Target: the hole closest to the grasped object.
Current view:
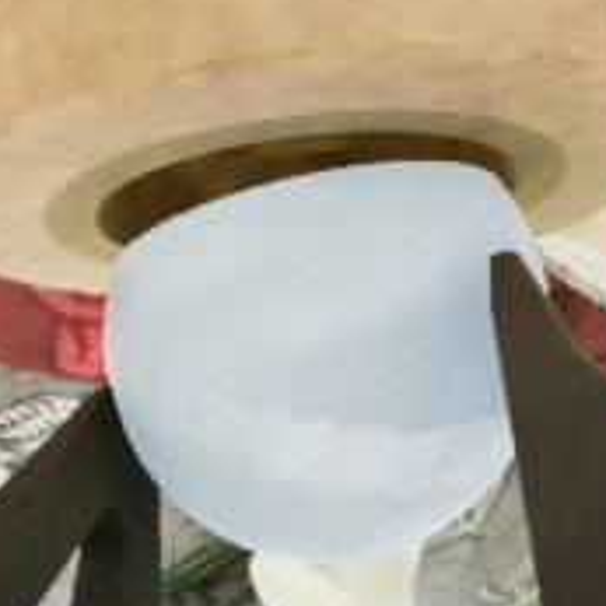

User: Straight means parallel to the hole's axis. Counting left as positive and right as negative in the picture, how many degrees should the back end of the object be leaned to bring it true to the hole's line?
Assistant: 6°

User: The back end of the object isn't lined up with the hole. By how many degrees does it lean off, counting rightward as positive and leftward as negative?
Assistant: +6°

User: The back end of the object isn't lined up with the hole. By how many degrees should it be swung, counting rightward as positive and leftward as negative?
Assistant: -6°
